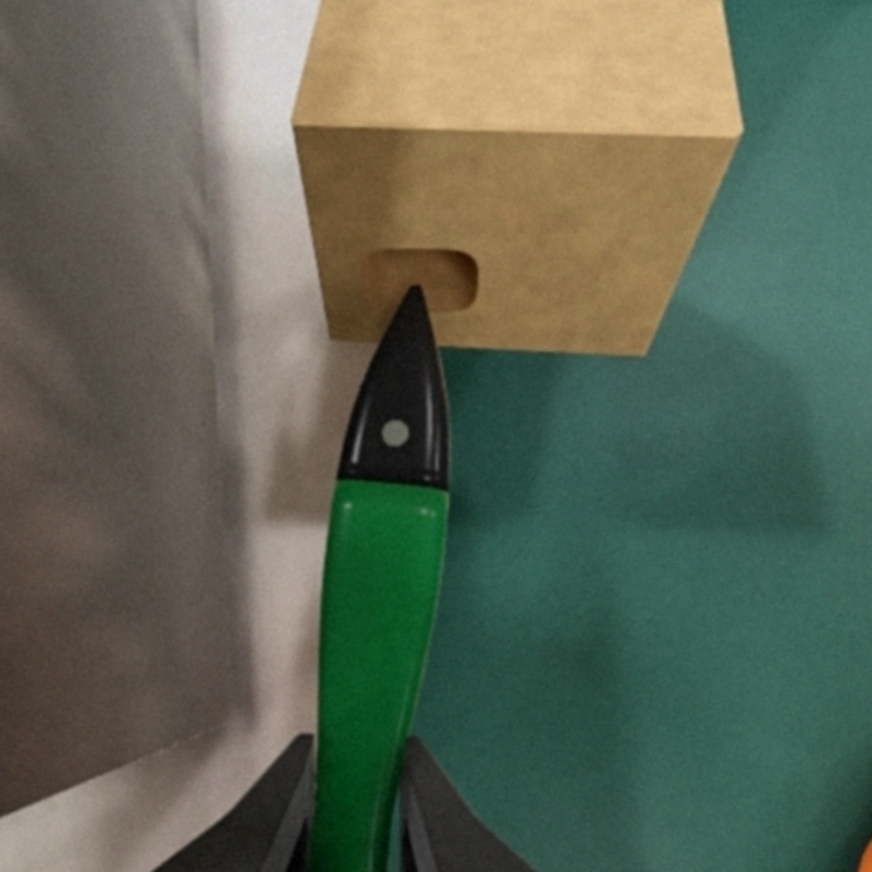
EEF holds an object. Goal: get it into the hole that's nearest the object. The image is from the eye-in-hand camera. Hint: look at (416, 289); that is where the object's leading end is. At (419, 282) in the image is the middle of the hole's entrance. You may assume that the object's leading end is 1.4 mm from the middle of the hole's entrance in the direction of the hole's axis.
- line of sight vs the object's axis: 61 degrees
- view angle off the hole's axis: 41 degrees
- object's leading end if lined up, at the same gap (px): (418, 287)
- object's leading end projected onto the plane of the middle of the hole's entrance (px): (416, 283)
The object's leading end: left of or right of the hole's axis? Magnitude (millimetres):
0.4 mm left
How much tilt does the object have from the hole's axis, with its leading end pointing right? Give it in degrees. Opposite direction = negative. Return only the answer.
0
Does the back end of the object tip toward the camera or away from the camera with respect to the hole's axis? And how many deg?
20 degrees away
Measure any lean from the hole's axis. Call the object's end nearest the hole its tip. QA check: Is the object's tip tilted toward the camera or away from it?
The tip is tilted 20° toward the camera.
